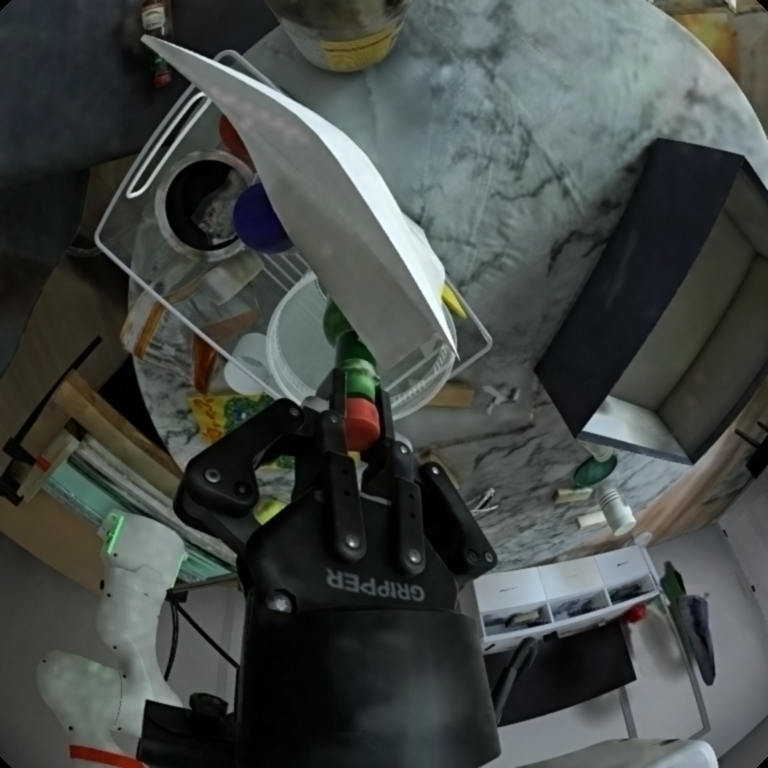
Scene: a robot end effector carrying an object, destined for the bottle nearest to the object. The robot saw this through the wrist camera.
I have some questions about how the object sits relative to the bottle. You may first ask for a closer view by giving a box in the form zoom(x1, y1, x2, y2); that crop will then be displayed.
zoom(300, 340, 400, 440)
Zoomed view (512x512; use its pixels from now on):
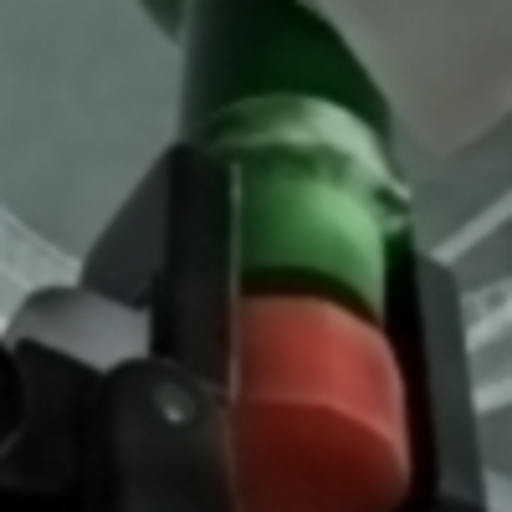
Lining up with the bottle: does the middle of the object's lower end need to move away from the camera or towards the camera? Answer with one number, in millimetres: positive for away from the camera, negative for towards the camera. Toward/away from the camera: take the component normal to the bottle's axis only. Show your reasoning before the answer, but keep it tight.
Leading end at (279, 384), bottle at (281, 344)
Gap along the axis ≈ 4.1 mm
Pushed straight on, it lands at (279, 357)
Its miss has a component of 12.4 px away from the camera
Scale that way ≈ 7.59 px/mm
Offset = 12.4 / 7.59 = 1.6 mm
Answer: -1.6
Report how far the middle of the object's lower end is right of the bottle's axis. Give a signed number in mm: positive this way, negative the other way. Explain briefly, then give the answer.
Leading end at (279, 384), bottle at (281, 344)
Gap along the axis ≈ 4.1 mm
Pushed straight on, it lands at (279, 357)
Its miss has a component of 2.1 px left
Scale that way ≈ 10.09 px/mm
Offset = 2.1 / 10.09 = 0.2 mm
Answer: -0.2
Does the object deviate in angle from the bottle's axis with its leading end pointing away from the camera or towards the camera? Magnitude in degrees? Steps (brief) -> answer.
If it were straight, the object would be seen about 42° from end-on
It's seen about 43° from end-on
Its rear end leans 43 - 42 = 1° away from the camera, so its leading end points towards the camera
Answer: 1° towards
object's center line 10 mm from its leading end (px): (280, 457)
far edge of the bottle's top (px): (281, 420)
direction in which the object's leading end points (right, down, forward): [-0.07, -0.61, 0.79]
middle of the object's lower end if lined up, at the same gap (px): (281, 372)
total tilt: 1°
